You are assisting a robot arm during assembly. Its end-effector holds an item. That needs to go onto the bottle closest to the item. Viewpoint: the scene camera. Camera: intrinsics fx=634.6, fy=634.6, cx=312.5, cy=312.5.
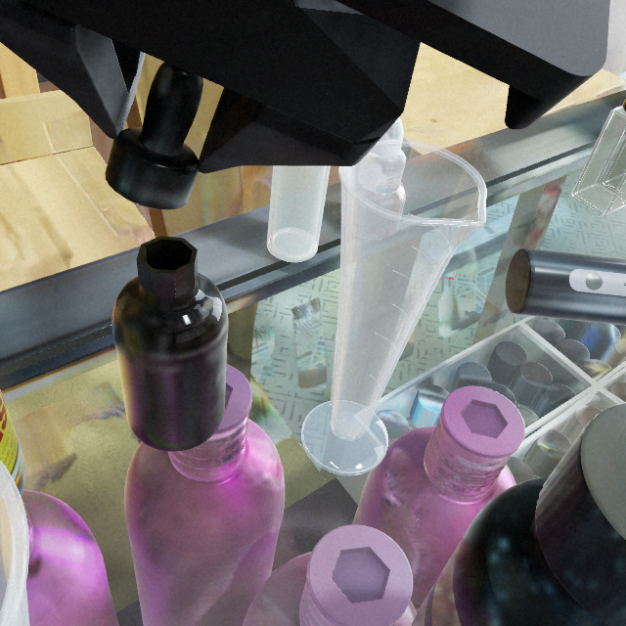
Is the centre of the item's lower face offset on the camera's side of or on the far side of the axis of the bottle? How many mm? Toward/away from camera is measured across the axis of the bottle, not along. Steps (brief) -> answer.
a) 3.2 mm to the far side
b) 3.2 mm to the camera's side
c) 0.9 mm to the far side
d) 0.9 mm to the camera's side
Leading end at [146, 189], bottle at [167, 254]
Gap along the axis ≈ 19.9 mm
Pushed straight on, it lands at [151, 247]
Its miss has a component of 7.2 px away from the camera
Scale that way ≈ 2.25 px/mm
Offset = 7.2 / 2.25 = 3.2 mm
=> a
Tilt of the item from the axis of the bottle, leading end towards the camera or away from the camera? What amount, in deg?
Towards, 5°
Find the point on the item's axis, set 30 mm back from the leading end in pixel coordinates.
[179, 82]
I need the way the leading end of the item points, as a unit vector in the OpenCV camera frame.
[-0.40, 0.75, 0.53]
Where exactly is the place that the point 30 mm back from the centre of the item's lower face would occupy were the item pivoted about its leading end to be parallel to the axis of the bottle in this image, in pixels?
[137, 79]
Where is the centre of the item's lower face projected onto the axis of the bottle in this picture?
[163, 195]
